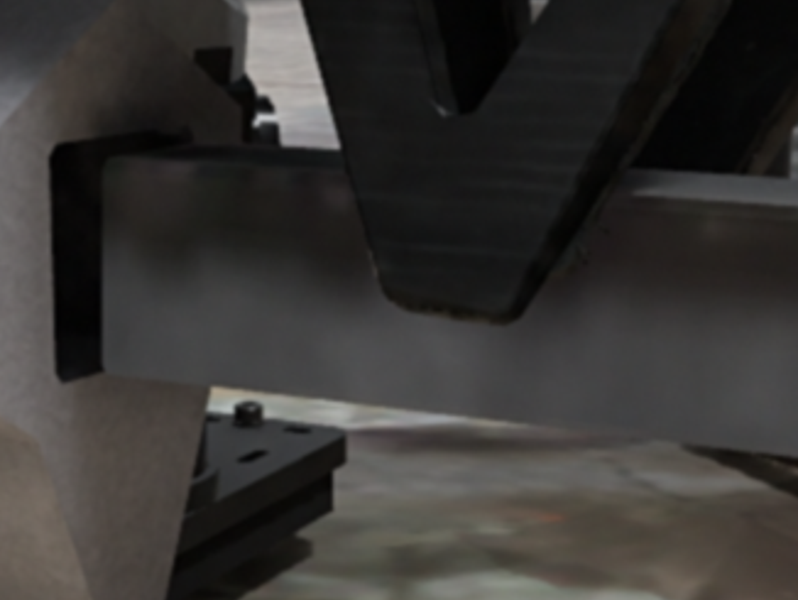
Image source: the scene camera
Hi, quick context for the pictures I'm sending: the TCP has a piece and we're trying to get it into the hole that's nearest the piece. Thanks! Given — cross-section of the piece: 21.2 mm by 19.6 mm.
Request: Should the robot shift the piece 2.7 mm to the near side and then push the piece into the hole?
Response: Not yet. Swing the piece's tail end 6° to the near side, pivoting on its leading end. Then make that move, and push it straight in.
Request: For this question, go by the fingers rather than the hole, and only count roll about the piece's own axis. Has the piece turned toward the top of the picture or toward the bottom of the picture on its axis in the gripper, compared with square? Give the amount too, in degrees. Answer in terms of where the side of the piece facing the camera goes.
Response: down, 21°
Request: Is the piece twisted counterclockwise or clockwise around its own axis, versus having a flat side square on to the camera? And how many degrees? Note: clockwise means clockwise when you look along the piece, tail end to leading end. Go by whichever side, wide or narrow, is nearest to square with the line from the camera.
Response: counterclockwise, 10°
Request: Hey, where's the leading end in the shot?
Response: (158, 254)
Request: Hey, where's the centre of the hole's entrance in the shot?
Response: (127, 250)
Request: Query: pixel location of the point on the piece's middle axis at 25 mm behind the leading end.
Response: (405, 276)
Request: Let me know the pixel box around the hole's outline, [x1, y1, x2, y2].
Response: [48, 124, 196, 386]
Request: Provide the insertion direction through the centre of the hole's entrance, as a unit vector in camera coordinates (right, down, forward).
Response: [-0.84, -0.14, 0.52]
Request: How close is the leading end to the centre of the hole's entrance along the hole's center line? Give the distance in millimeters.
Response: 1.7 mm
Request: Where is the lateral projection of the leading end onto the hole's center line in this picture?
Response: (142, 252)
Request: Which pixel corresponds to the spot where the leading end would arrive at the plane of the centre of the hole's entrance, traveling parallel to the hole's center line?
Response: (143, 252)
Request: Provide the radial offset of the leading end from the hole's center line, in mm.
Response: 2.7 mm
